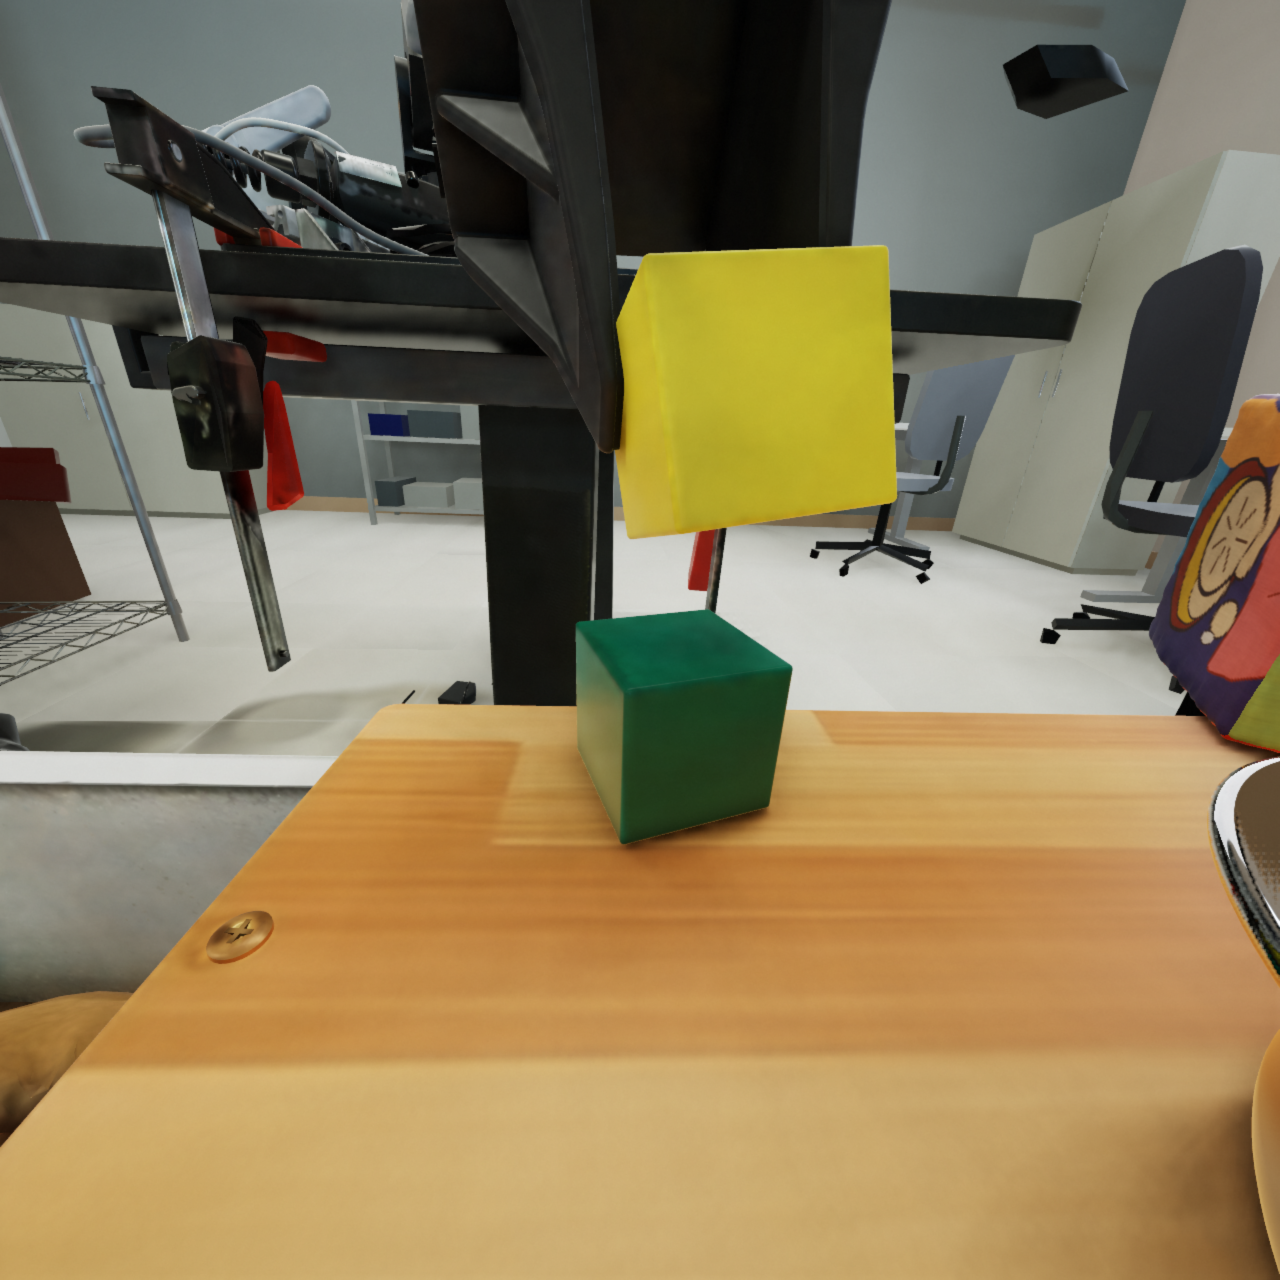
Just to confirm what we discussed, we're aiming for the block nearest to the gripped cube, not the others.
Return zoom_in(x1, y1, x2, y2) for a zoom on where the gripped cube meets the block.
zoom_in(480, 210, 1120, 850)
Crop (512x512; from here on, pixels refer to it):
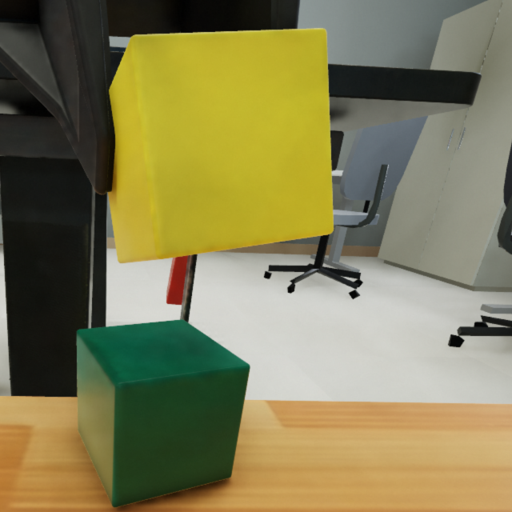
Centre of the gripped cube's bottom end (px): [210, 251]
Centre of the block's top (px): [156, 344]
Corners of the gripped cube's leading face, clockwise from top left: [117, 264], [243, 245], [336, 233], [158, 259]
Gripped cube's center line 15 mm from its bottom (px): [201, 165]
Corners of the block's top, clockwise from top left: [75, 327], [185, 318], [253, 365], [115, 384]
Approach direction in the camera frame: [-0.04, 0.92, 0.38]
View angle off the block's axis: 68 degrees
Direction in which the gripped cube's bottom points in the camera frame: [0.14, 0.97, 0.20]
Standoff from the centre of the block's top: 21.7 mm
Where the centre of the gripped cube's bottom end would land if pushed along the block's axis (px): [197, 357]
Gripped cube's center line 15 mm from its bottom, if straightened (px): [221, 162]

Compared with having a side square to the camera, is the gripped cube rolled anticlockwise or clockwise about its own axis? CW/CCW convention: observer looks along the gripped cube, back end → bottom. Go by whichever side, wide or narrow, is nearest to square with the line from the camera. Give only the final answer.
Anticlockwise

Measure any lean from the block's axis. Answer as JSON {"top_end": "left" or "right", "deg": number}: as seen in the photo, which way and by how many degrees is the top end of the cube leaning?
{"top_end": "left", "deg": 12}

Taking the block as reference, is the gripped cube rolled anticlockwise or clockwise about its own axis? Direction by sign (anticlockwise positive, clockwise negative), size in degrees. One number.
-7

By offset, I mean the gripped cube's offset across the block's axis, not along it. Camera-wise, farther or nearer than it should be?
Nearer

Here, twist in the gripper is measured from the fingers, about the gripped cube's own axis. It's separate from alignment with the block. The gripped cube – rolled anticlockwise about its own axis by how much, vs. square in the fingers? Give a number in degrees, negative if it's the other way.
1

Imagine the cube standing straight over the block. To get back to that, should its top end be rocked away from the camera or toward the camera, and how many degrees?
Toward the camera, 9 degrees.

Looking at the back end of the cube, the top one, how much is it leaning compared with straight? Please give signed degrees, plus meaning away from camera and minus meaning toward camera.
+9°
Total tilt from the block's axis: 15 degrees
